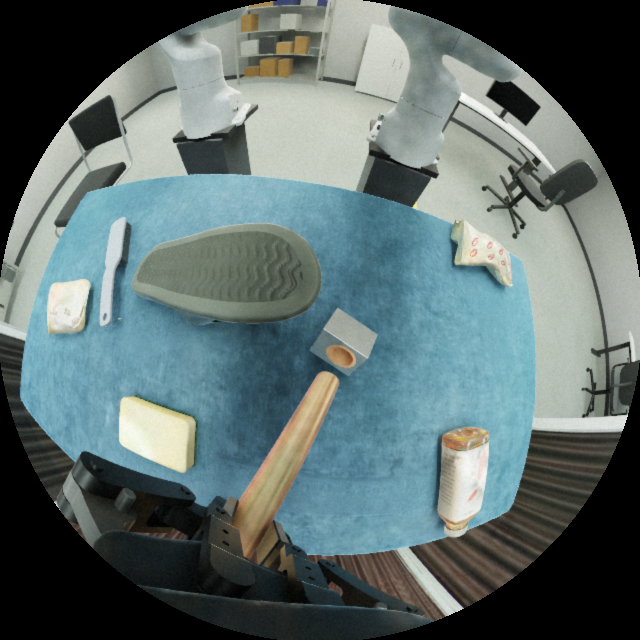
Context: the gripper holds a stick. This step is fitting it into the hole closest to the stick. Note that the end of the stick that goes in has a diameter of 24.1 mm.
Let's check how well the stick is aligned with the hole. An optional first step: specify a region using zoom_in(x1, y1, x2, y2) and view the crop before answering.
zoom_in(230, 300, 390, 460)
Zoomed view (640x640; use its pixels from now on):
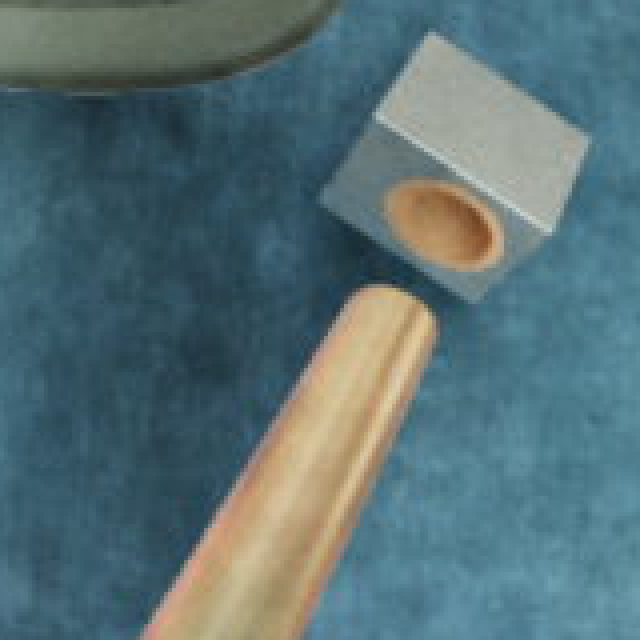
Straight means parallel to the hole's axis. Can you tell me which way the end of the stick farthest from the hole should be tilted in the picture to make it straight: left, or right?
Left
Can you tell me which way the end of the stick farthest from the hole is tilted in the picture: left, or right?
Right
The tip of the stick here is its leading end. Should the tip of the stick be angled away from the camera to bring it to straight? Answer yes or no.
no
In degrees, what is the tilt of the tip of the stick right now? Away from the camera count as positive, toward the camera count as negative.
+12°
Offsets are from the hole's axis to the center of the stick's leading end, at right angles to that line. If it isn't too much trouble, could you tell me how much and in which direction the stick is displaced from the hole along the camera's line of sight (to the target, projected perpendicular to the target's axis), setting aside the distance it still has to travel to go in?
5 mm away from the camera
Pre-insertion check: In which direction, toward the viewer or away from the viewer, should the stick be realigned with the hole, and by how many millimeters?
Toward the viewer, 5 mm
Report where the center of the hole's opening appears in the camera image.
[443, 226]
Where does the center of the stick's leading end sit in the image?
[391, 320]
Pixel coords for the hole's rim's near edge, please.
[458, 197]
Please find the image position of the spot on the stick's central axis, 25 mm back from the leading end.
[354, 393]
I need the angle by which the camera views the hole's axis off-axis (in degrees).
53
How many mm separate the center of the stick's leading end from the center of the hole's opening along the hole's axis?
29 mm
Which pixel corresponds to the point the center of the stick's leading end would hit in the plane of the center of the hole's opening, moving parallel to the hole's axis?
[438, 236]
